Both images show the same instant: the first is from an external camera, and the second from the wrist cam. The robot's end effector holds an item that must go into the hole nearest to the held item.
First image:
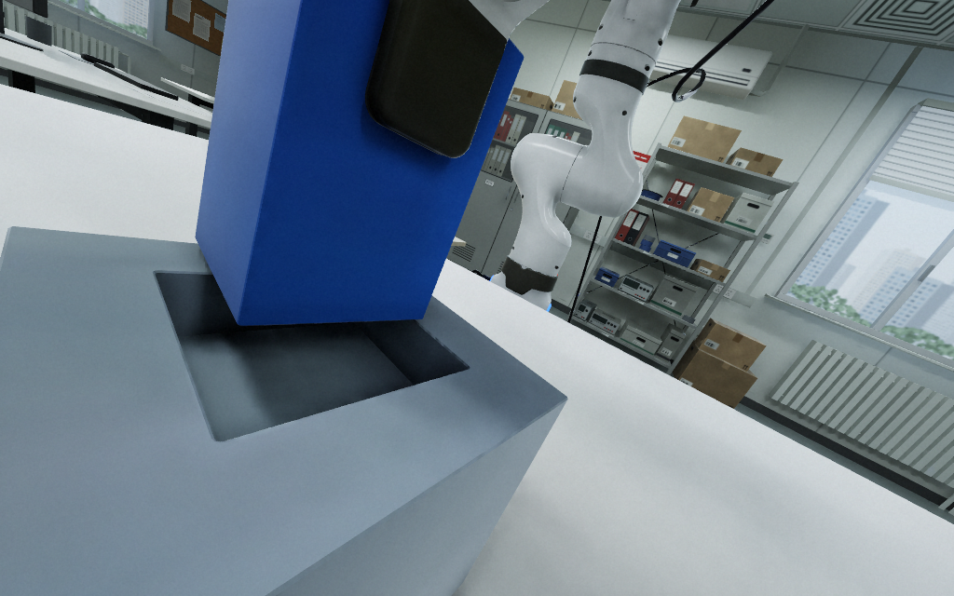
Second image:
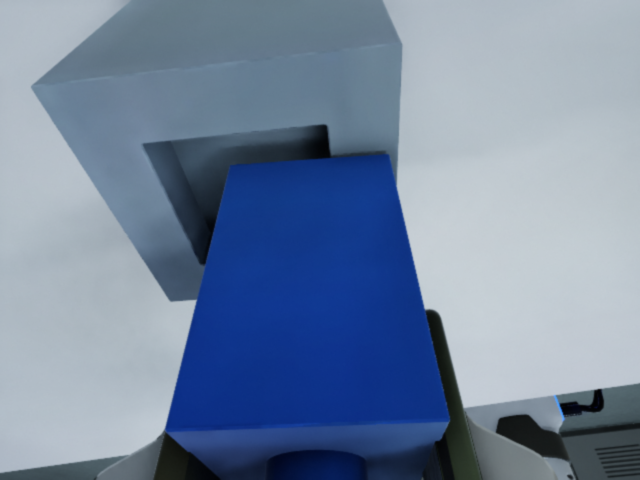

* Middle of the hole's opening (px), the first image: [325, 323]
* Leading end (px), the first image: [315, 281]
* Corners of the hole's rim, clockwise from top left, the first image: [152, 270], [366, 278], [471, 367], [215, 443]
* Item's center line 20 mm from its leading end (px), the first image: [333, 211]
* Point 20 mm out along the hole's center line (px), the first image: [346, 243]
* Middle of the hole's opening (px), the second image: [254, 206]
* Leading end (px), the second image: [315, 217]
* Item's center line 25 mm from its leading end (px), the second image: [315, 280]
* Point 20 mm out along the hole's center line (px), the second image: [246, 253]
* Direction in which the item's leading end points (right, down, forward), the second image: [-0.01, -0.73, 0.68]
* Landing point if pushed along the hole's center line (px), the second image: [315, 213]
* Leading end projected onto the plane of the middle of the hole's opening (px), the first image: [313, 287]
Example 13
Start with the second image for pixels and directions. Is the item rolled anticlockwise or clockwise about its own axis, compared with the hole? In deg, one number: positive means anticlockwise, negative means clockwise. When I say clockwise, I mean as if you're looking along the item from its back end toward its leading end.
-2
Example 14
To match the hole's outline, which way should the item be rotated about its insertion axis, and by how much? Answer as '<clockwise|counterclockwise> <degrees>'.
counterclockwise 2
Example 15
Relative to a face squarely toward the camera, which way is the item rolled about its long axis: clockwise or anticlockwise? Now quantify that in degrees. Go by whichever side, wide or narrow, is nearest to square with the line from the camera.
Anticlockwise, 5°
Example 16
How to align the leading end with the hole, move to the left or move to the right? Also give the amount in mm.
Left, 19.4 mm
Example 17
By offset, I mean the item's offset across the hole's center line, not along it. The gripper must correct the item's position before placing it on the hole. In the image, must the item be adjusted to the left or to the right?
To the left
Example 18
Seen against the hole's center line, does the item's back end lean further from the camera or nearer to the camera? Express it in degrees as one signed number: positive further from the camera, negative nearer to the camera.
+1
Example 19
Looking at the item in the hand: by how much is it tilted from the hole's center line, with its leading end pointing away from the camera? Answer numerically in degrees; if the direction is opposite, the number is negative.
-1
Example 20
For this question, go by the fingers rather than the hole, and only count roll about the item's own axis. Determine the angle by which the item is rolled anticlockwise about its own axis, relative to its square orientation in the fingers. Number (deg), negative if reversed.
-1
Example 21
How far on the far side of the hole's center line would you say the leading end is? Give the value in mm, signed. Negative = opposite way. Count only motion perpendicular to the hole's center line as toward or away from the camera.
+0.6
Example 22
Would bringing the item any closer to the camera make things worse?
No
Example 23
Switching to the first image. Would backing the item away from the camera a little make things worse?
Yes
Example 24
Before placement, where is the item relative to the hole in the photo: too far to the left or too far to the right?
It's too far to the left.
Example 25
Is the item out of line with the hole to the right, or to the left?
left
